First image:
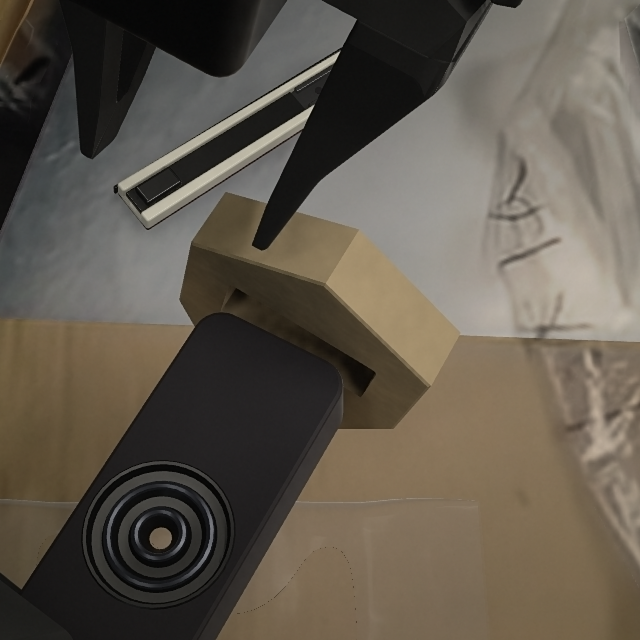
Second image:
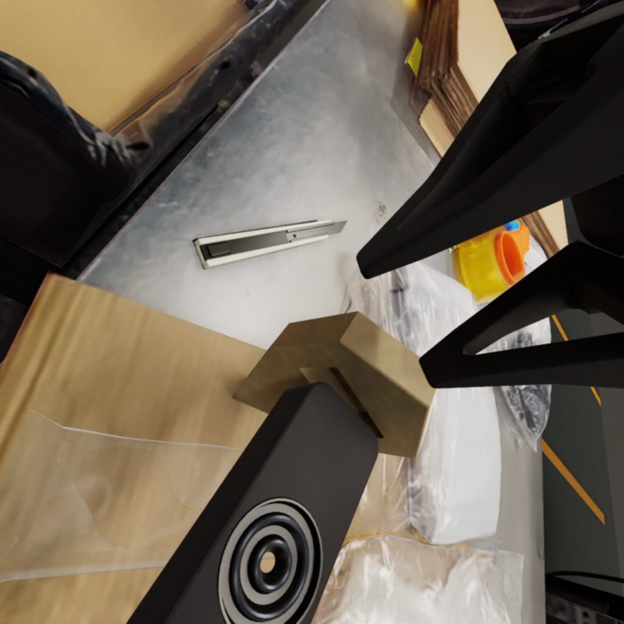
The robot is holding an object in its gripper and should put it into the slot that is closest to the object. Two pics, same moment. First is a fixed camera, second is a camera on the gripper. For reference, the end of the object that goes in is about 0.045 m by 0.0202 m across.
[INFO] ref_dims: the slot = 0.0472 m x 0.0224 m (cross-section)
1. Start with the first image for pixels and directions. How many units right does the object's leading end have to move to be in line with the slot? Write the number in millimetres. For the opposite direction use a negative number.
1.9
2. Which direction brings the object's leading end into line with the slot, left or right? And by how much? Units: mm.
Right, 1.9 mm
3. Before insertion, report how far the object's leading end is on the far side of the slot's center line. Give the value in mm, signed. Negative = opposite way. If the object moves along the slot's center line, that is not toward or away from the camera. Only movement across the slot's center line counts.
-1.4
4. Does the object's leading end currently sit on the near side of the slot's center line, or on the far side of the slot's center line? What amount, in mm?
Near side, 1.4 mm
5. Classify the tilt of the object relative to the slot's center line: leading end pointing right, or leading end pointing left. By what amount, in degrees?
0 deg
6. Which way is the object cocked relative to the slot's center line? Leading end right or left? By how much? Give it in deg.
0 deg
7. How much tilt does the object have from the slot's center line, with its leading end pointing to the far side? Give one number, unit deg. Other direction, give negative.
1
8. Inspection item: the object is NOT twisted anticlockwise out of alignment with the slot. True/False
False
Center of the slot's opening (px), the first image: [296, 341]
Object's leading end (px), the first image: [282, 351]
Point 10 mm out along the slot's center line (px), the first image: [278, 370]
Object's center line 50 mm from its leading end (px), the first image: [188, 502]
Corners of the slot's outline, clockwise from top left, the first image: [228, 283], [378, 373], [360, 397], [219, 312]
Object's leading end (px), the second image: [338, 409]
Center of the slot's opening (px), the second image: [342, 403]
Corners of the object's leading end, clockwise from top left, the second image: [297, 384], [325, 377], [380, 435], [348, 437]
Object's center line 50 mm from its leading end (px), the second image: [280, 521]
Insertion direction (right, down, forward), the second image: [0.48, -0.62, 0.63]
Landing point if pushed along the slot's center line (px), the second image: [342, 401]
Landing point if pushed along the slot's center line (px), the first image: [291, 336]
